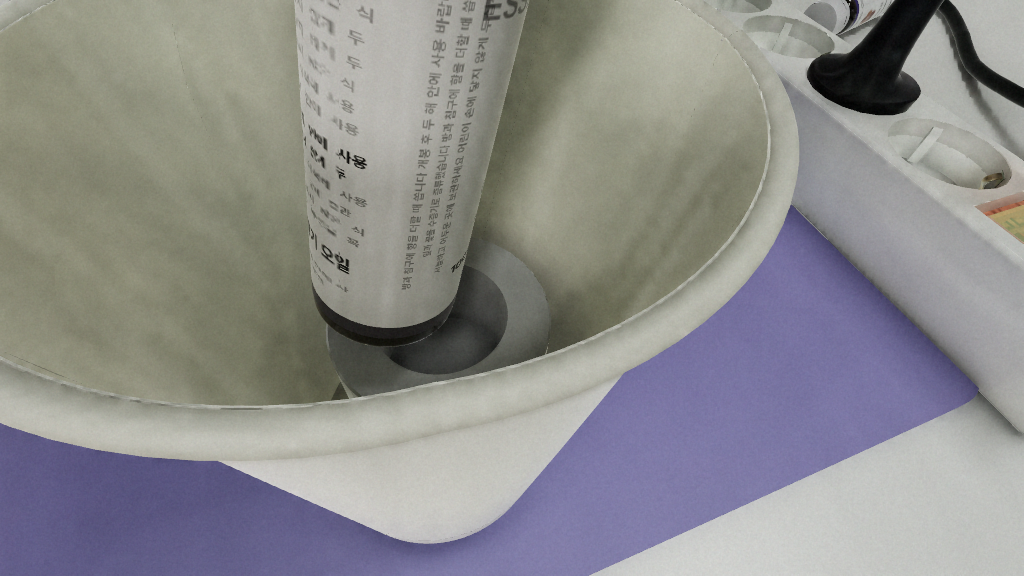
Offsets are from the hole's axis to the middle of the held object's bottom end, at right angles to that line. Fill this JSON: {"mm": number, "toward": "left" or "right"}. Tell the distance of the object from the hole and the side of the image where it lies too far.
{"mm": 9.6, "toward": "left"}
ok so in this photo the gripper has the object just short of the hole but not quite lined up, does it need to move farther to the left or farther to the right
farther to the right
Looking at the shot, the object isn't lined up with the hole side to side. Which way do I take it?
Right
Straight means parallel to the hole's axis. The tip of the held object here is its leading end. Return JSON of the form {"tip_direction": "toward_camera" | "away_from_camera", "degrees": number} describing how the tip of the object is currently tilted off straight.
{"tip_direction": "toward_camera", "degrees": 3.2}
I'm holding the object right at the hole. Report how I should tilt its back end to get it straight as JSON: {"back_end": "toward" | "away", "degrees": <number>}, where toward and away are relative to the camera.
{"back_end": "toward", "degrees": 3.2}
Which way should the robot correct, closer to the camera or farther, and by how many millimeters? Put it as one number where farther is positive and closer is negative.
+4.1 mm
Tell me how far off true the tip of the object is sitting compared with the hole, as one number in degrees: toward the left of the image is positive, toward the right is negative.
11.8°
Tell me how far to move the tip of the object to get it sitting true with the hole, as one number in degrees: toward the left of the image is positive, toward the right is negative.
-11.8°
